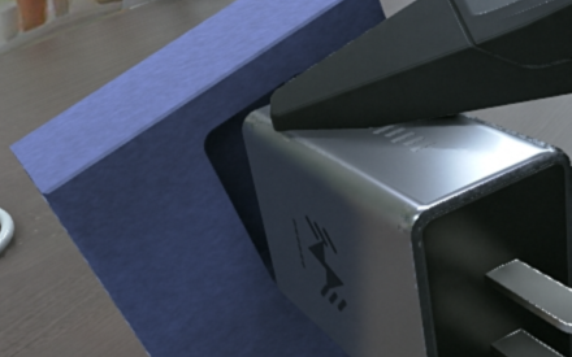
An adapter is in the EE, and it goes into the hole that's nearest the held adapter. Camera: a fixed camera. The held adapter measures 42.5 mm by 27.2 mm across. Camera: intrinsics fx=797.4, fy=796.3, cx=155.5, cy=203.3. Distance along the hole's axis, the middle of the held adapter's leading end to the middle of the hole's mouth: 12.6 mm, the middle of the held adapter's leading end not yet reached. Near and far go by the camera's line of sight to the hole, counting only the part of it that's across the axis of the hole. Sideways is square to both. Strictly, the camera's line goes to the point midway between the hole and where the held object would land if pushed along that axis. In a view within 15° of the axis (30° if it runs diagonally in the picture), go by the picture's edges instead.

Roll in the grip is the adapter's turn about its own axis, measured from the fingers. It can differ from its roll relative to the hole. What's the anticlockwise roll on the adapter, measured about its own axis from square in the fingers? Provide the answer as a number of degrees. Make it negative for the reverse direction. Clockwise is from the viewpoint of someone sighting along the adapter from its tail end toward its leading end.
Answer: -5
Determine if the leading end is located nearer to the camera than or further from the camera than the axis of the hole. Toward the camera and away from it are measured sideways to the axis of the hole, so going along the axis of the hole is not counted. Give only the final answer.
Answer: Nearer
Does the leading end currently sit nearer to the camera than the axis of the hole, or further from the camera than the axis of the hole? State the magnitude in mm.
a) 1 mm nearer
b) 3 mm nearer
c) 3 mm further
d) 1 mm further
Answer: b
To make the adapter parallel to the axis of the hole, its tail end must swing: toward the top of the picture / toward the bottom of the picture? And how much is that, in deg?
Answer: Up, 1°
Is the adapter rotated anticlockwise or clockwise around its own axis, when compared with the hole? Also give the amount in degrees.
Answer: Clockwise, 12°
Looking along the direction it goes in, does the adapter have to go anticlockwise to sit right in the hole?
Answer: Yes
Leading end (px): (318, 187)
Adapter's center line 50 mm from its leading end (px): (493, 299)
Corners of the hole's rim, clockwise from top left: (197, 138), (309, 64), (376, 223), (278, 291)
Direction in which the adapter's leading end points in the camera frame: [-0.34, -0.35, 0.87]
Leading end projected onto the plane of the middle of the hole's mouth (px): (287, 169)
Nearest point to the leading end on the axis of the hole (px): (324, 202)
